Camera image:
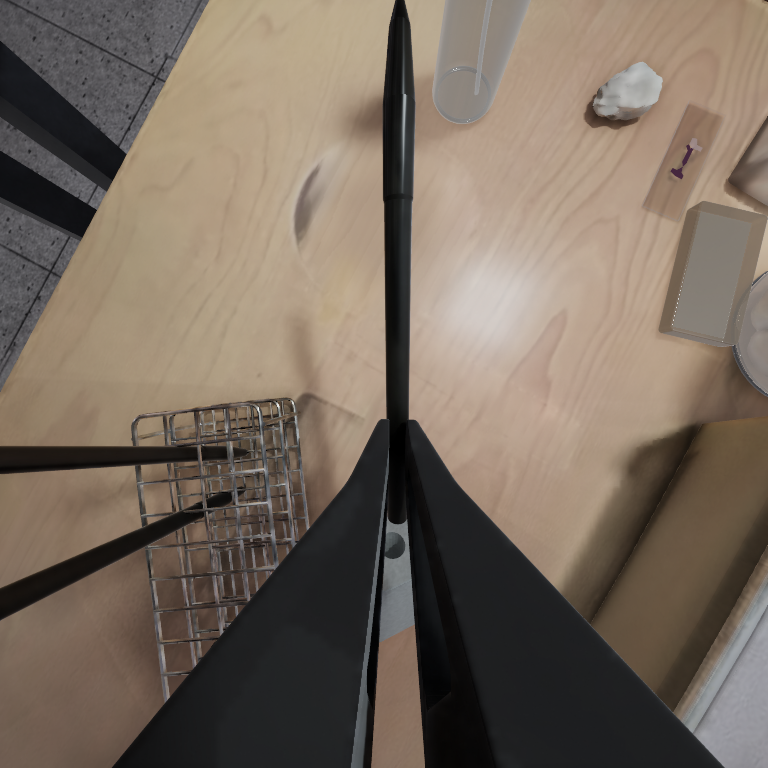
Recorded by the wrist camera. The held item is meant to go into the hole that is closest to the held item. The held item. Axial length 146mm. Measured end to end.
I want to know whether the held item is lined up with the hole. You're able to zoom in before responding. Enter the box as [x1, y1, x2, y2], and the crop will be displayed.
[280, 410, 480, 610]
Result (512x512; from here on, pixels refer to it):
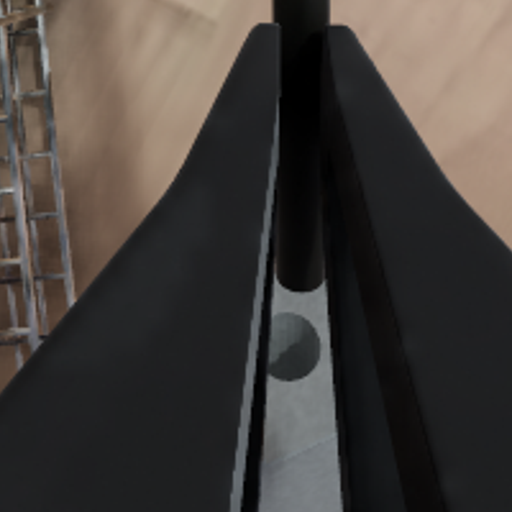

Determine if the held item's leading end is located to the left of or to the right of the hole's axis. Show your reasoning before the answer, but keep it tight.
Leading end at x=300, y=275, hole at x=287, y=345
Gap along the axis ≈ 27.1 mm
Pushed straight in, it lands at x=298, y=374
Its miss has a component of 11.2 px to the right
Scale that way ≈ 5.82 px/mm
Offset = 11.2 / 5.82 = 1.9 mm
Final answer: right

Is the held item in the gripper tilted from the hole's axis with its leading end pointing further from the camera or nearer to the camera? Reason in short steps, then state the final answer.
If it were straight, the held item would be seen about 34° from end-on
It's seen about 47° from end-on
Its back end leans 47 - 34 = 13° further from the camera, so its leading end points nearer to the camera
Final answer: nearer

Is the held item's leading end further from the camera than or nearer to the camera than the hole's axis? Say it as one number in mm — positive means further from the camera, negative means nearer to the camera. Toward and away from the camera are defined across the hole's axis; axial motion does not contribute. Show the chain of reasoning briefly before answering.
Leading end at x=300, y=275, hole at x=287, y=345
Gap along the axis ≈ 27.1 mm
Pushed straight in, it lands at x=298, y=374
Its miss has a component of 28.7 px nearer to the camera
Scale that way ≈ 5.96 px/mm
Offset = 28.7 / 5.96 = 4.8 mm
Final answer: -4.8
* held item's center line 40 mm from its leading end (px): x=302, y=30
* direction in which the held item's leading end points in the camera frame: [0.01, 0.96, 0.29]
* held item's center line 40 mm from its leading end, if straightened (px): x=305, y=72
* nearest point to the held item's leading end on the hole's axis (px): x=288, y=246
